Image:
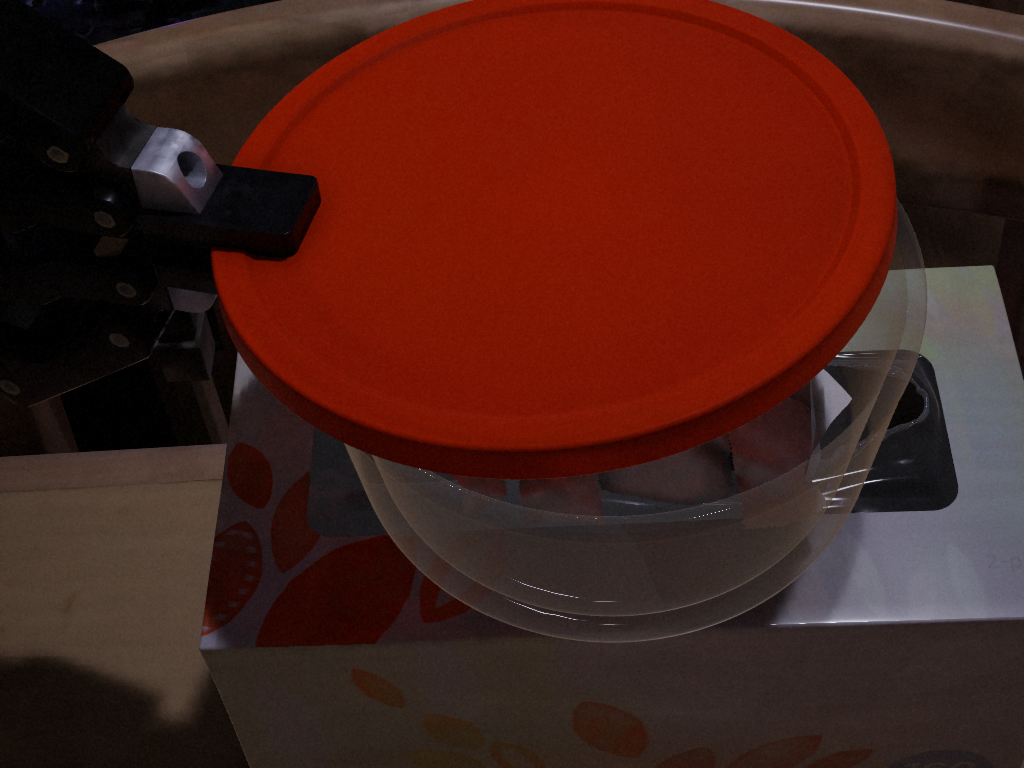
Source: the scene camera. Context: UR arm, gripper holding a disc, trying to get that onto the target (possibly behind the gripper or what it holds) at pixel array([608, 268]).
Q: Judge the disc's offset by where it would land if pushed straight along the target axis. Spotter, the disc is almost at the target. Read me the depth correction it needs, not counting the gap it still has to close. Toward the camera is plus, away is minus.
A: +2.3 mm

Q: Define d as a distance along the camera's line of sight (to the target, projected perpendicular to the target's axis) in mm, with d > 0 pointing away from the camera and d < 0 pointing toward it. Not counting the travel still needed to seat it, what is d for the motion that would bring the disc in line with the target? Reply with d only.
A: -2.3

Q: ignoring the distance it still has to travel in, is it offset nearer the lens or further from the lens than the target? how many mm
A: further from the lens, 2.3 mm

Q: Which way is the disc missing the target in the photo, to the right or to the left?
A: It's missing it to the left.

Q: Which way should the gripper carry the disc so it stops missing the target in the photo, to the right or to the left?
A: It should carry it to the right.

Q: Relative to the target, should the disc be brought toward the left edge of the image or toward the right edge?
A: It should be brought toward the right edge.

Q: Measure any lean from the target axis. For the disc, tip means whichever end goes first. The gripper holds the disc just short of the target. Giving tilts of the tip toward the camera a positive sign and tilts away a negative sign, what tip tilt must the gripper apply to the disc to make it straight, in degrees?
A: -3°

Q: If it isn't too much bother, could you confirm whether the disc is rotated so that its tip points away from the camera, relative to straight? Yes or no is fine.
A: No

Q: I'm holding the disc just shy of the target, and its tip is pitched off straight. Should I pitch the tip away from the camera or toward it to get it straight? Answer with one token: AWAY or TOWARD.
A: AWAY

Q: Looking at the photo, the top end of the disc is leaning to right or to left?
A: left

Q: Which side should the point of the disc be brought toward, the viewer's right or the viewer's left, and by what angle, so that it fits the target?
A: The viewer's left, 4°

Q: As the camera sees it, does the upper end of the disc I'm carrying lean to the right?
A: No
